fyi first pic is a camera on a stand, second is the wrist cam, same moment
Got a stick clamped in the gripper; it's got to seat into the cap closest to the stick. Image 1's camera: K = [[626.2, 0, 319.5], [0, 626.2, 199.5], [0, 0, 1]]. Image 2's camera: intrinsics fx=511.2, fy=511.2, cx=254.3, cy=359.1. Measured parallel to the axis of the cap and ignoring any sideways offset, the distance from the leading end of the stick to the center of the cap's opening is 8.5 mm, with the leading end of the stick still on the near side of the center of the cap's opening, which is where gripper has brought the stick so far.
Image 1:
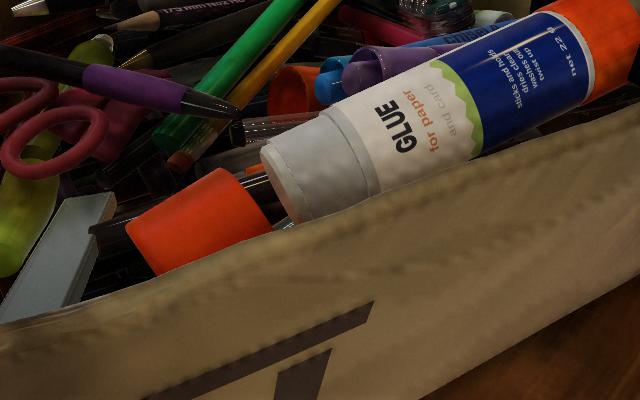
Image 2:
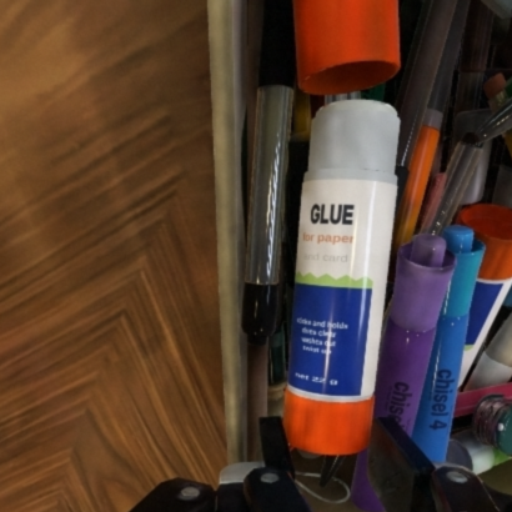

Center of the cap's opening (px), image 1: (253, 216)
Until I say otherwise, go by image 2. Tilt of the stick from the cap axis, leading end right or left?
Right
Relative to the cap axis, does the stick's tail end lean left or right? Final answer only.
Left
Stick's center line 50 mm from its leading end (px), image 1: (457, 99)
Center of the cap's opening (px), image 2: (348, 78)
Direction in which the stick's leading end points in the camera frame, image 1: [-0.87, 0.46, -0.16]
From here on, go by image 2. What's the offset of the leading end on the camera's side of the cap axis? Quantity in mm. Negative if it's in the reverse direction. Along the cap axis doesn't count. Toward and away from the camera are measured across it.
0.2
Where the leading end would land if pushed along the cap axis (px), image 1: (249, 211)
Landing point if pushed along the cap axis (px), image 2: (354, 77)
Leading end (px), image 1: (279, 191)
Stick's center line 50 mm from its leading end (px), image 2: (342, 292)
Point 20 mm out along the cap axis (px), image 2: (353, 155)
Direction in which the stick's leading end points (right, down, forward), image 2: [0.05, -0.98, -0.17]
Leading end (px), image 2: (356, 110)
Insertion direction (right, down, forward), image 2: [-0.11, -0.98, -0.19]
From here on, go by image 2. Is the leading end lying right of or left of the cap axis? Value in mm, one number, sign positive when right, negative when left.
1.5
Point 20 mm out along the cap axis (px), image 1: (321, 170)
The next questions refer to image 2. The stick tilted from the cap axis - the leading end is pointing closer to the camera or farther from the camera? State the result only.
Farther
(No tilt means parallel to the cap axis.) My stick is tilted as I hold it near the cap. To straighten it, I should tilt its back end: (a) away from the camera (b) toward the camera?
a
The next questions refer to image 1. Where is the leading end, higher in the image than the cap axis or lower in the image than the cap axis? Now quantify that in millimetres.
Higher, 1.5 mm
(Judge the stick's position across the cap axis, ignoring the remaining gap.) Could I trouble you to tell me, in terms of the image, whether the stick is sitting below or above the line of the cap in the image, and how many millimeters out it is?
Above, 1.5 mm
